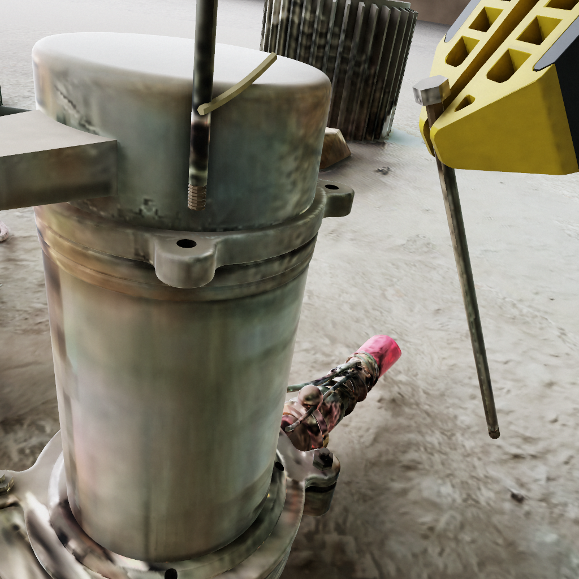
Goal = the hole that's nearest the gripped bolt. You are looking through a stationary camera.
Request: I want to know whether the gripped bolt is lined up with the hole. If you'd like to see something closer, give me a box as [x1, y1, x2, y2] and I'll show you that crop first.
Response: [90, 120, 290, 320]
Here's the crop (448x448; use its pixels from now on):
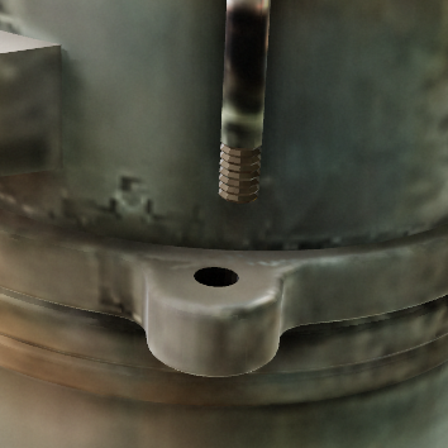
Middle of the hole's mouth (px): [216, 277]
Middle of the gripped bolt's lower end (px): [238, 196]
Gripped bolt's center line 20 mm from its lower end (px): [246, 44]
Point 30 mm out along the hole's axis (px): [226, 54]
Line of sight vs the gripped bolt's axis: 68 degrees
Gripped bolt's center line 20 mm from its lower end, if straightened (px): [246, 45]
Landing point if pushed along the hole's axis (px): [234, 270]

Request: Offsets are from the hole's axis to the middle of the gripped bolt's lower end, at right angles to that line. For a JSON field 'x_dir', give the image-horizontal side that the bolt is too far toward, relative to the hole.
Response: right

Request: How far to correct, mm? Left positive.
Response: 2.4 mm

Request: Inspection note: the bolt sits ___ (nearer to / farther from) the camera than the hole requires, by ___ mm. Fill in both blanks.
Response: Farther from, 2.2 mm

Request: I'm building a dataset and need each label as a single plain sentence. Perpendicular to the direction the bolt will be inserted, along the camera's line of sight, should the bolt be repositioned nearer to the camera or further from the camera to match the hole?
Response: It should be repositioned nearer to the camera.
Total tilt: 1 degree
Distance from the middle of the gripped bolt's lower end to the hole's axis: 3.2 mm
